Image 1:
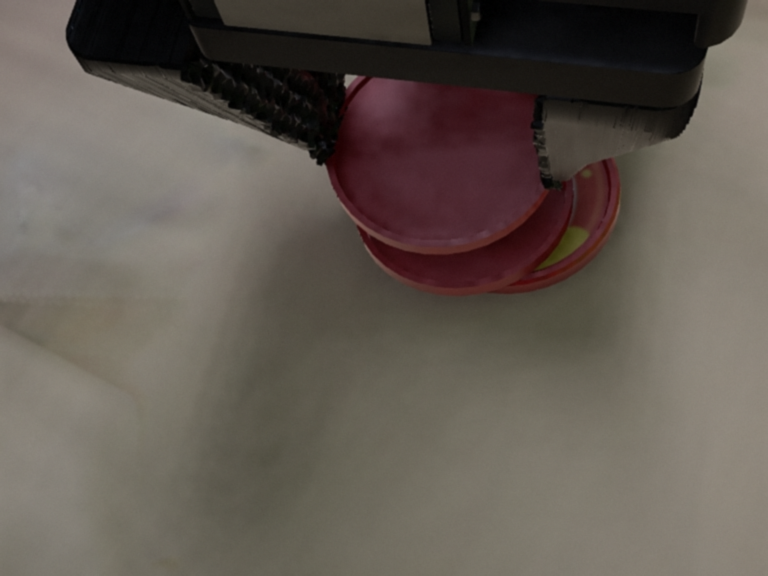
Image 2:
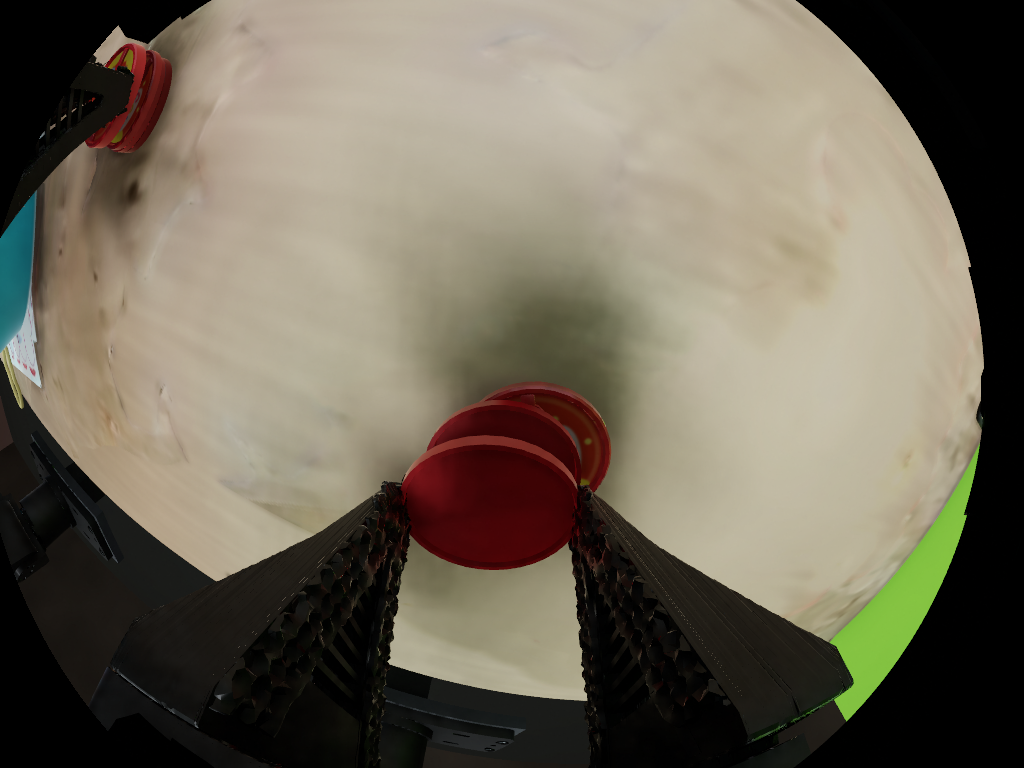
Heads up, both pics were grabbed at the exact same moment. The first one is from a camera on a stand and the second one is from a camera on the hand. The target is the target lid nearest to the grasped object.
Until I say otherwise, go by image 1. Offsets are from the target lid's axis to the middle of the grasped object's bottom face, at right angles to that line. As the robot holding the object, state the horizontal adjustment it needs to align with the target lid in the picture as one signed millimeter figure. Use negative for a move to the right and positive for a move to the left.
-2.0 mm

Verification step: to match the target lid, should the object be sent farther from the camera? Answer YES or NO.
NO

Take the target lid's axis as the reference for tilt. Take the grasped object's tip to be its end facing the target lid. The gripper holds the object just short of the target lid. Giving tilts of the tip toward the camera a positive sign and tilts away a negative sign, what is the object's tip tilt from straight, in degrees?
-6.9°

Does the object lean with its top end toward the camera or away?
toward

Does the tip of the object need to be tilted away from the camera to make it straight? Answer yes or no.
no
